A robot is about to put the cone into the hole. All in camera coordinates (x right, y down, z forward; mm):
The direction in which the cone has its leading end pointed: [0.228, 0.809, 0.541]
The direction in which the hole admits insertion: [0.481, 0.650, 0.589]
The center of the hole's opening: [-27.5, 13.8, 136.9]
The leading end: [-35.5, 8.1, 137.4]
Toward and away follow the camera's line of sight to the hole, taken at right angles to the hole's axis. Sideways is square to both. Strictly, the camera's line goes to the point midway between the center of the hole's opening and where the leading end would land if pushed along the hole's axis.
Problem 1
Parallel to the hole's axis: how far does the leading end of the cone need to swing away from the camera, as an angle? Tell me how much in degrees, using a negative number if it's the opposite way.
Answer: -3

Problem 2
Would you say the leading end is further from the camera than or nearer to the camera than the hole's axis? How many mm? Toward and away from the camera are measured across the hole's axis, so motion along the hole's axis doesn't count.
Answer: further, 6.5 mm

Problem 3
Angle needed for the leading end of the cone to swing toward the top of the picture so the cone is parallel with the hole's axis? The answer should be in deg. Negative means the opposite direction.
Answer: 17
